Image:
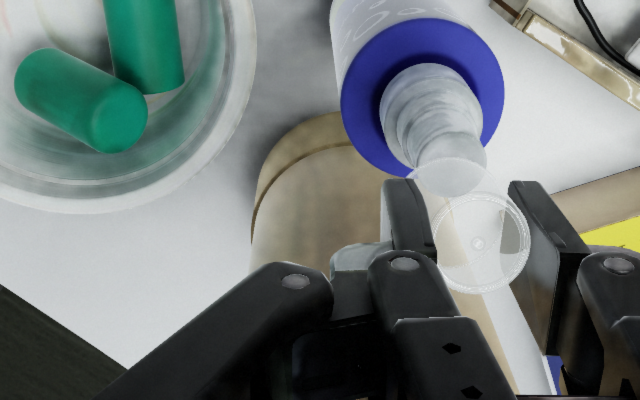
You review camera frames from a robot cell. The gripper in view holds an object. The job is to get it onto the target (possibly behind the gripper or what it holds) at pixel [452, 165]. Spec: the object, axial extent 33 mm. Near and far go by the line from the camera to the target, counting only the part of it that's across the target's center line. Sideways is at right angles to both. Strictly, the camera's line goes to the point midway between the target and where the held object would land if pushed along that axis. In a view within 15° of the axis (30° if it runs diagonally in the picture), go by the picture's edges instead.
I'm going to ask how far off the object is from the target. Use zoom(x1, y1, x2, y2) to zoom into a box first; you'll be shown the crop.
zoom(300, 80, 560, 340)
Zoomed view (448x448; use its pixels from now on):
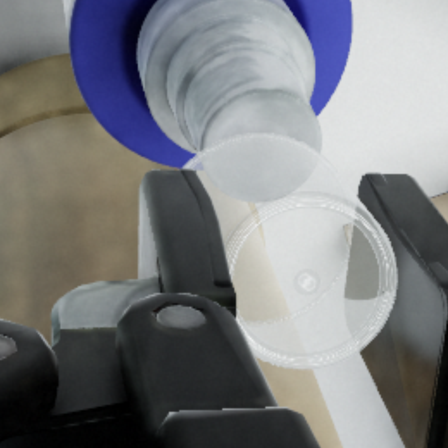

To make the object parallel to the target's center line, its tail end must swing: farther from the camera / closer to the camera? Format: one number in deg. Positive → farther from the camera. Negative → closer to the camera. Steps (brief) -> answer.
Leading end at [256, 230]
30 mm back along its center line: [301, 276]
If it were straight, that would be at [298, 339]
The difference has a component of 52.4 px closer to the camera
At about 7.36 px/mm, that's 52.4 / 7.36 = 7.1 mm
Its tail end leans asin(7.1 / 30) = 14° that way, so its leading end points farther from the camera
Answer: 14

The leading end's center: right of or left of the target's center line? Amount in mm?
Left, 5.1 mm

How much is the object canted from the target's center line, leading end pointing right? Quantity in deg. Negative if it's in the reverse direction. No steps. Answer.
-6

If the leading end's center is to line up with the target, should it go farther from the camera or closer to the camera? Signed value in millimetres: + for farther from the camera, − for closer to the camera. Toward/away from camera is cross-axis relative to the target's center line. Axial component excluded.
-7.8

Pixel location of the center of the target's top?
[262, 147]

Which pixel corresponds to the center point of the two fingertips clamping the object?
[272, 239]

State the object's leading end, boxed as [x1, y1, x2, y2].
[157, 132, 355, 326]

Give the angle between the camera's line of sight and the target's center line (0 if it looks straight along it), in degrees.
24 degrees

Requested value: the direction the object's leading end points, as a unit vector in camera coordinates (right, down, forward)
[-0.01, -0.16, 0.99]

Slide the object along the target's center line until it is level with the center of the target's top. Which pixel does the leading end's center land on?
[247, 207]
